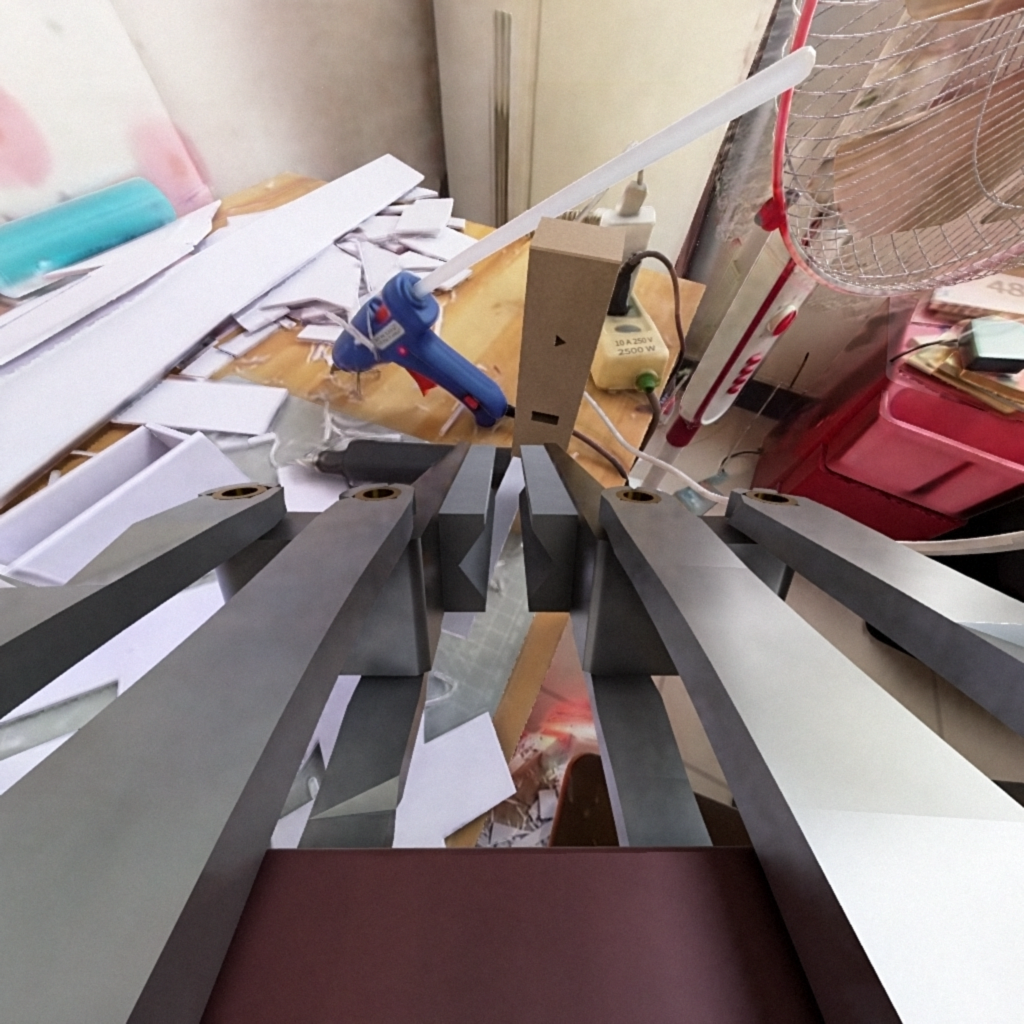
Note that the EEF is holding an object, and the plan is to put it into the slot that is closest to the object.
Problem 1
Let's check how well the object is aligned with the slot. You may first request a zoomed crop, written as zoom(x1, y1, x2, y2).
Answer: zoom(410, 360, 610, 560)
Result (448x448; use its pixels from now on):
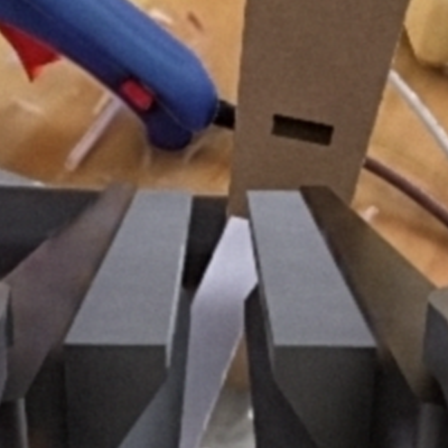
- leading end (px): [255, 227]
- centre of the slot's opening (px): [301, 130]
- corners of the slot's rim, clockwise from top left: [273, 113], [334, 126], [329, 146], [270, 134]
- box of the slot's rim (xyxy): [270, 113, 334, 146]
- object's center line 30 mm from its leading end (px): [194, 372]
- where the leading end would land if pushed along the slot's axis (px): [278, 138]

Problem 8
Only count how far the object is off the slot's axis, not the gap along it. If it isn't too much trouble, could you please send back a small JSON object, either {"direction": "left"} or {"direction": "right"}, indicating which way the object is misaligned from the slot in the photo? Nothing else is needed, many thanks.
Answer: {"direction": "left"}

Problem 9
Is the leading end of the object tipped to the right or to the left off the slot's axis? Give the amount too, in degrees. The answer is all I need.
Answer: right, 6 degrees

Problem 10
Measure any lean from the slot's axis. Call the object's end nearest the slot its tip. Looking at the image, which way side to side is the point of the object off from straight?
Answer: Right

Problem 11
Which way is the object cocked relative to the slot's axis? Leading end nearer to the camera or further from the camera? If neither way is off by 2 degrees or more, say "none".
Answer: further

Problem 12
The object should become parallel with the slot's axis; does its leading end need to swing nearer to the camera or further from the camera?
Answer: nearer

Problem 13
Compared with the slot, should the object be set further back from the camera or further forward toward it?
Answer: Further forward

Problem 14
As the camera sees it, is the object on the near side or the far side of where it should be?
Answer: the far side
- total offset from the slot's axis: 4.8 mm
